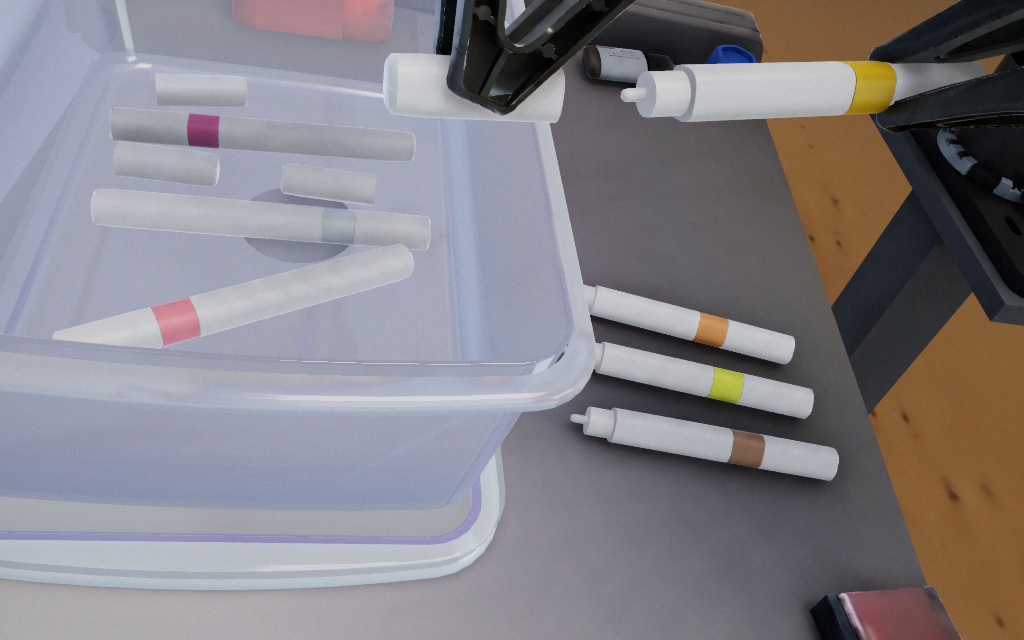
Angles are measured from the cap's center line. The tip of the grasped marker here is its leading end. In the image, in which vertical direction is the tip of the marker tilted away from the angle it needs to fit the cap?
Down
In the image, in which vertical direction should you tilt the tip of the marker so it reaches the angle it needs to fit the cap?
Up
